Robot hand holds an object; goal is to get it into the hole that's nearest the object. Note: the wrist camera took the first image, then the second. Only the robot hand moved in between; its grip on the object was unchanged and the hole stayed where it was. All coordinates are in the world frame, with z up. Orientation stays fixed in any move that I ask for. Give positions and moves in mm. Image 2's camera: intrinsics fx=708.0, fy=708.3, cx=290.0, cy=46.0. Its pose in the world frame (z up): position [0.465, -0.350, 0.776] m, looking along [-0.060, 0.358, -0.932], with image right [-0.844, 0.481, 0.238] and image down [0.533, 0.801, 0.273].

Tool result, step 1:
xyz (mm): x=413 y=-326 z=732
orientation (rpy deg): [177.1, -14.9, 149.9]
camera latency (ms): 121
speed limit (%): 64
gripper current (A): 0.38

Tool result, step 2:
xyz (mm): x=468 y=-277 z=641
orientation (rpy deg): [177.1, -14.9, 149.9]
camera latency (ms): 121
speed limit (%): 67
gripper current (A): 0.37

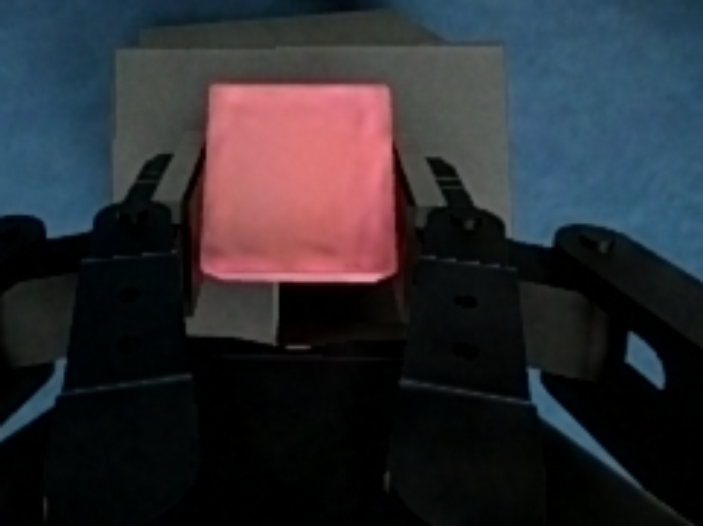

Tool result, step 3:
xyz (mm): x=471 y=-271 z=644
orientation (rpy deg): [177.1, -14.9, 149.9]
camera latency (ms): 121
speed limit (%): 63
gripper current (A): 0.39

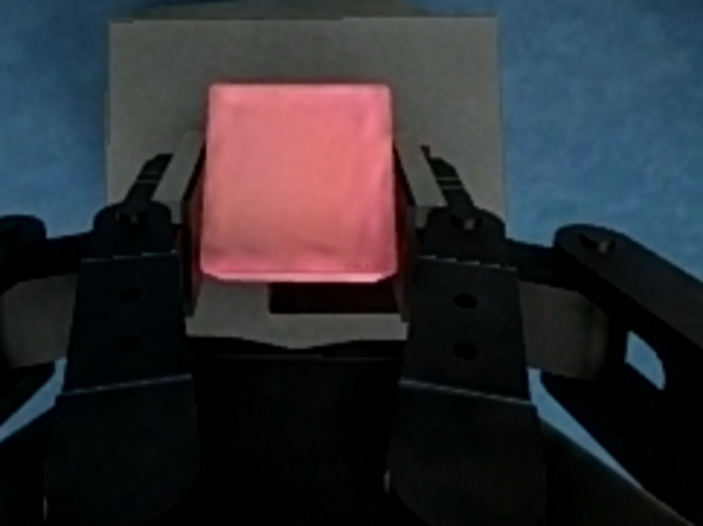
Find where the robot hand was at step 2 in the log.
x=468 y=-277 z=641
